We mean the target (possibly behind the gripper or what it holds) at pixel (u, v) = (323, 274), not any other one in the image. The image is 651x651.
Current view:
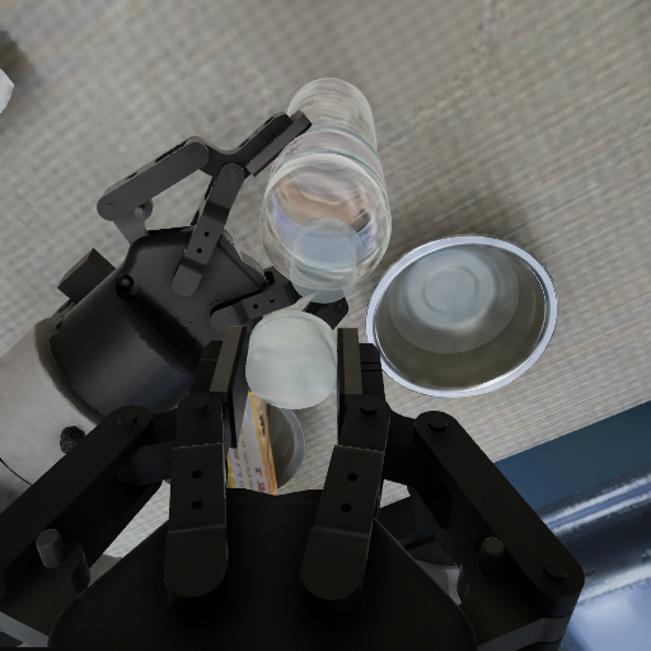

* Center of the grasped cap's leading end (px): [293, 346]
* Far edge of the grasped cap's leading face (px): [292, 379]
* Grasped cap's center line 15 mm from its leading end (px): [290, 375]
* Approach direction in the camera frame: [0.01, -0.54, 0.84]
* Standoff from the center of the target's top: 30.6 mm
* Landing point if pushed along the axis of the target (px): [297, 301]
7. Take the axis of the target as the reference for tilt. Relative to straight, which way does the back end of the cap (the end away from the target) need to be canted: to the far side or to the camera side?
Camera side
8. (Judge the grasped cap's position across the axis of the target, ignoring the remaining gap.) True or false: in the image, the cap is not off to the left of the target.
False
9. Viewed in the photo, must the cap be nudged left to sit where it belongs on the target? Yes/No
No
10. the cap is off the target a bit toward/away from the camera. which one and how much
away, 12.0 mm
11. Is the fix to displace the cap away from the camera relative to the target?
No
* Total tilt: 5.1°
